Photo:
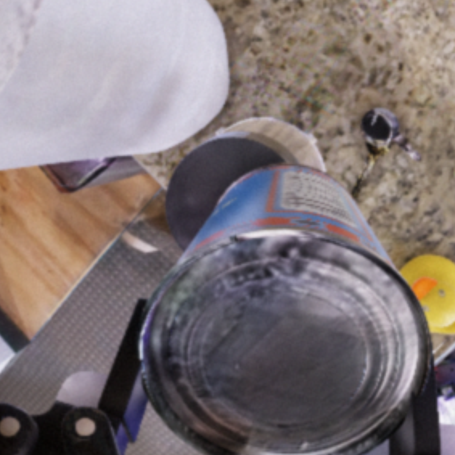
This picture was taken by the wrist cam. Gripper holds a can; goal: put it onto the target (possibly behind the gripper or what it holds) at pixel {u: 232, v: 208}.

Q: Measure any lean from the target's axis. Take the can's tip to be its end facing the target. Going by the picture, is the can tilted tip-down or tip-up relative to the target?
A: tip-up
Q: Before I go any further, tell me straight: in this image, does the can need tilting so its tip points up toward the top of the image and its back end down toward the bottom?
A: No
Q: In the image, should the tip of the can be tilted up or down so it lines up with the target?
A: down
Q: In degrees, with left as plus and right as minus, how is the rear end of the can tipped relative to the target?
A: -3°
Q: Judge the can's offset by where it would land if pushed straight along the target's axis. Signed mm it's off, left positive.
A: -29 mm
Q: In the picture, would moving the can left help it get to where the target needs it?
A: Yes
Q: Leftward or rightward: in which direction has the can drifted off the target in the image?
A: Rightward
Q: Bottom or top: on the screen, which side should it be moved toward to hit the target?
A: top
